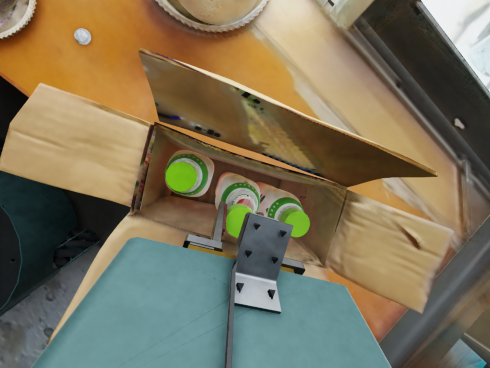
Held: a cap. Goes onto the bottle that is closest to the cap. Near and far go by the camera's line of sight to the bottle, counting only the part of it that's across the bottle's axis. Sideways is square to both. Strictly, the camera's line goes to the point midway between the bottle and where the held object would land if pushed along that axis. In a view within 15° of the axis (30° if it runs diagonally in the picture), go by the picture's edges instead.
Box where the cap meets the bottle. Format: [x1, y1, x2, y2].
[180, 150, 280, 250]
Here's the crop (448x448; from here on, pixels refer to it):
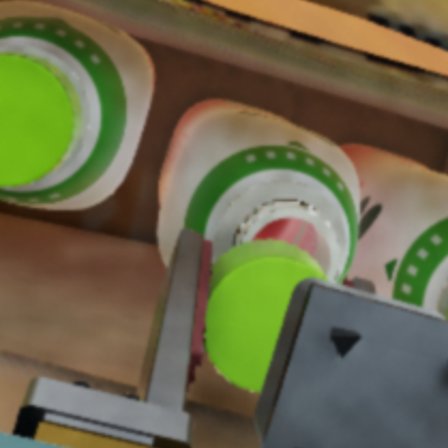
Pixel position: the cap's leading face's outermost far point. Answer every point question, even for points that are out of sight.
(295, 363)
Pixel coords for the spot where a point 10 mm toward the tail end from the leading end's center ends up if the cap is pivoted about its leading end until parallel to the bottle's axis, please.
(269, 318)
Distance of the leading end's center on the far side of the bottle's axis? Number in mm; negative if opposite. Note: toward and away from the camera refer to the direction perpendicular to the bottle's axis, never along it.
+4.4
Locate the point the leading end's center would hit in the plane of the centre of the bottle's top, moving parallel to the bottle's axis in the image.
(259, 294)
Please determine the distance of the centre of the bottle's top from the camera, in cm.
21.8 cm
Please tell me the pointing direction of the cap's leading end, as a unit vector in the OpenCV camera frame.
[-0.14, -0.10, 0.99]
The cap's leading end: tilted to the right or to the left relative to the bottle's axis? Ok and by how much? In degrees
0.2° right
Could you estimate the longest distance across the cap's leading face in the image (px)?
138
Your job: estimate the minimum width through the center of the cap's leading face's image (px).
131
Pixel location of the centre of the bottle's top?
(289, 259)
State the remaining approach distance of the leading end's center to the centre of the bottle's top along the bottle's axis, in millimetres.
Unclear when looking along the axis: about 3 to 26 mm. A side view would settle it.
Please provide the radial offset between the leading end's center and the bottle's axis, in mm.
11.1
